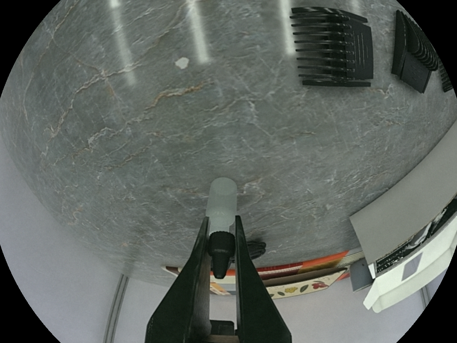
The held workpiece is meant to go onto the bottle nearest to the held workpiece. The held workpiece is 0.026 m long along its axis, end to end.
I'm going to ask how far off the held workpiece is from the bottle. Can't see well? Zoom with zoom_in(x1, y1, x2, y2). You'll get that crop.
zoom_in(180, 230, 280, 330)
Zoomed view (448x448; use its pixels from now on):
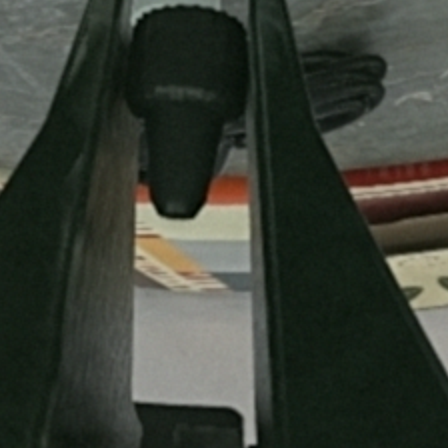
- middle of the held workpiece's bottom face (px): [190, 31]
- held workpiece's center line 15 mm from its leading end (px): [182, 136]
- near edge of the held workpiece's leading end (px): [193, 3]
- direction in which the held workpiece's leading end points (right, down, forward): [0.05, -0.63, 0.77]
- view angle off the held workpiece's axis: 62°
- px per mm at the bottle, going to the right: 7.5

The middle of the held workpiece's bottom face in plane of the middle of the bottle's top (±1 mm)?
yes
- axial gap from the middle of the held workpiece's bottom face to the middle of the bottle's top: 0.8 mm
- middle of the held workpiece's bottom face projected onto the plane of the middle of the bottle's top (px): [191, 26]
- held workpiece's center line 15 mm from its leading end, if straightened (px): [182, 135]

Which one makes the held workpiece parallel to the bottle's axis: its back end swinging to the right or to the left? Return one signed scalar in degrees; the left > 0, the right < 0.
0

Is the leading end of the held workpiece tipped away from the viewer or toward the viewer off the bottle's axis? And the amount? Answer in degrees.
toward, 1°
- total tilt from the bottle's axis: 1°
